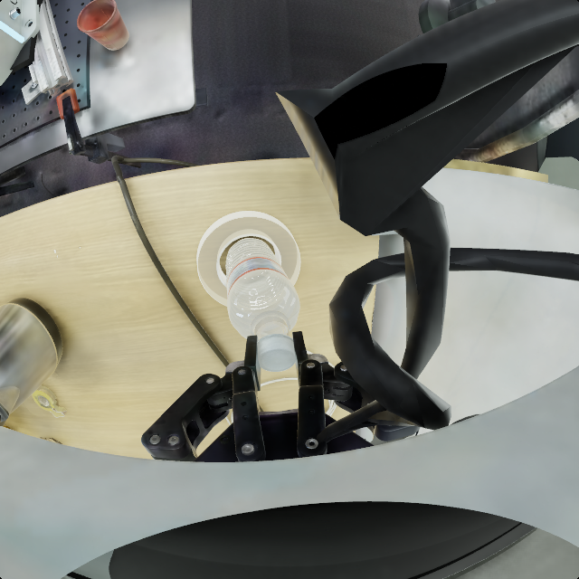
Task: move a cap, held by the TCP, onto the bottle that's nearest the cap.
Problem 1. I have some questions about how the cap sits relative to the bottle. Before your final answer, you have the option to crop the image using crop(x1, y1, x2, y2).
crop(230, 300, 330, 400)
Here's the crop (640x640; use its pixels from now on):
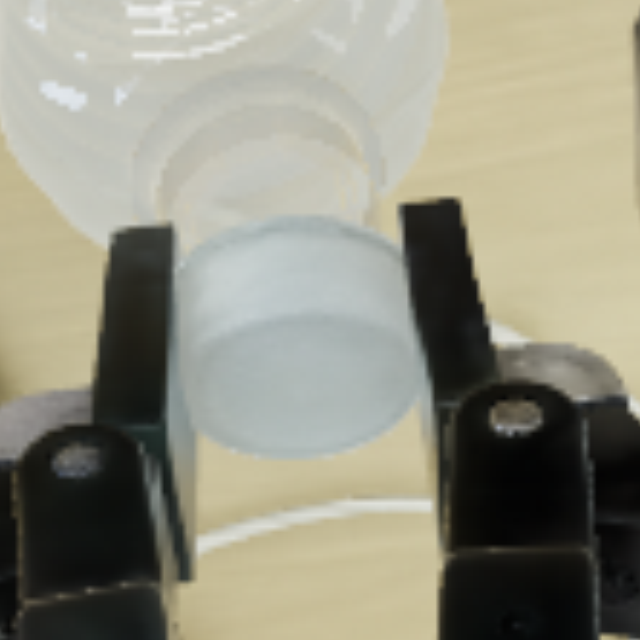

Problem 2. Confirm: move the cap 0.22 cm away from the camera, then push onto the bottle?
No. That move goes the wrong way. Tilt the cap's back end 9° right and 13° toward the camera, pivoting on its leading end. Move the cap 0.22 cm toward the camera. Then guide it straight on.

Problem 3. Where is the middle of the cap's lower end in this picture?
(292, 303)

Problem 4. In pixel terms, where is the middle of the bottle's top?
(274, 234)

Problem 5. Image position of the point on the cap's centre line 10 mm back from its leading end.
(299, 376)

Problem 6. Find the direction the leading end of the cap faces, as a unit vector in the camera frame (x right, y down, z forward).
[-0.10, -0.62, 0.78]

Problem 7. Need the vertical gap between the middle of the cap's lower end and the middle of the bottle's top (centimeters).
1.05 cm

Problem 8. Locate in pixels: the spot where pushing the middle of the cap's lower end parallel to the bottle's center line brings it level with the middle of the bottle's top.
(276, 251)

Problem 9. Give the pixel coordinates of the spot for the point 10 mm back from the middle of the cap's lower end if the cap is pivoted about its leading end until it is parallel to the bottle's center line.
(309, 358)
